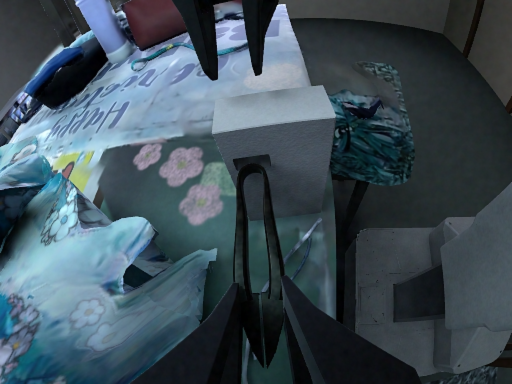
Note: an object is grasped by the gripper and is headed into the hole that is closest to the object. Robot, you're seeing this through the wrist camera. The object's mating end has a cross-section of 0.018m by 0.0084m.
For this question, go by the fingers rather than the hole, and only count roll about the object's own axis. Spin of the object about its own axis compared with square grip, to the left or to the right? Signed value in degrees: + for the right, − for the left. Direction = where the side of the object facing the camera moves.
-11
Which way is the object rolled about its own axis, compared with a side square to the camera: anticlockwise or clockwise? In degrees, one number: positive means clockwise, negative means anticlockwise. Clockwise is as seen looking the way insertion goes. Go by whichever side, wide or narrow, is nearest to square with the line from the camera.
-11
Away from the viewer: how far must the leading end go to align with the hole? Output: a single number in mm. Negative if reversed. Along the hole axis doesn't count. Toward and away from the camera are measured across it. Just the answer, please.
-0.1
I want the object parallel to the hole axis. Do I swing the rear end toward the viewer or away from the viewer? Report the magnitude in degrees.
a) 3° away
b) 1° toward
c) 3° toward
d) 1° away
c
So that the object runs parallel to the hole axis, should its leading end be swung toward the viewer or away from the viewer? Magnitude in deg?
3° away
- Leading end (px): (252, 167)
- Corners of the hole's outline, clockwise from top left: (232, 159), (269, 153), (271, 166), (236, 171)
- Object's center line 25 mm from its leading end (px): (254, 206)
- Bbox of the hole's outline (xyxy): [232, 153, 271, 171]
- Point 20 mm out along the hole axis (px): (253, 192)
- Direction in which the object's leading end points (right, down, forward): [-0.06, -0.87, 0.48]
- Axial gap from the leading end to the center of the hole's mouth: 3.0 mm
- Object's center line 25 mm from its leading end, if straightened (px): (254, 205)
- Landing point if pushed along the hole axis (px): (252, 162)
